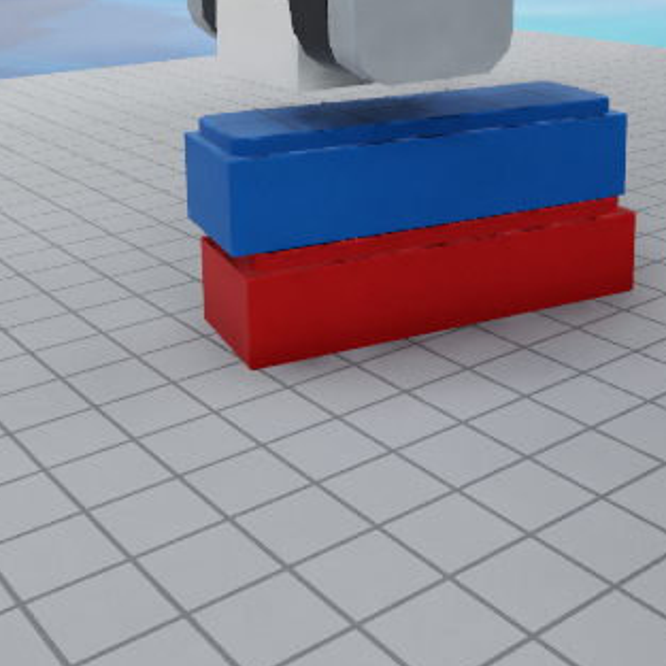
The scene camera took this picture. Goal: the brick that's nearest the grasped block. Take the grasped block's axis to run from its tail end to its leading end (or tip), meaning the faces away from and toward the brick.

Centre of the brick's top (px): x=411, y=104
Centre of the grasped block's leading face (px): x=344, y=73
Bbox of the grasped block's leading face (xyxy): [216, 57, 470, 92]
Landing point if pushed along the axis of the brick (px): x=345, y=101
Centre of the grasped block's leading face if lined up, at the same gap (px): x=411, y=76

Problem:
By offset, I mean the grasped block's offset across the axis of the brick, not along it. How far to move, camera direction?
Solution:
2.5 mm toward the camera.

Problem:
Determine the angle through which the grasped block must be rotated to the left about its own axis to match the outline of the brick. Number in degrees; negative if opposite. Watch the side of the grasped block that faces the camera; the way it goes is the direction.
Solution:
13.0

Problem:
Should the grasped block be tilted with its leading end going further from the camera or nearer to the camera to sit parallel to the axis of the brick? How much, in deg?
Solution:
0.8° further

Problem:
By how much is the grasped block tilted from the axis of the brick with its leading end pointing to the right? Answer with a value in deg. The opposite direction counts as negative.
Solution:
-1.1
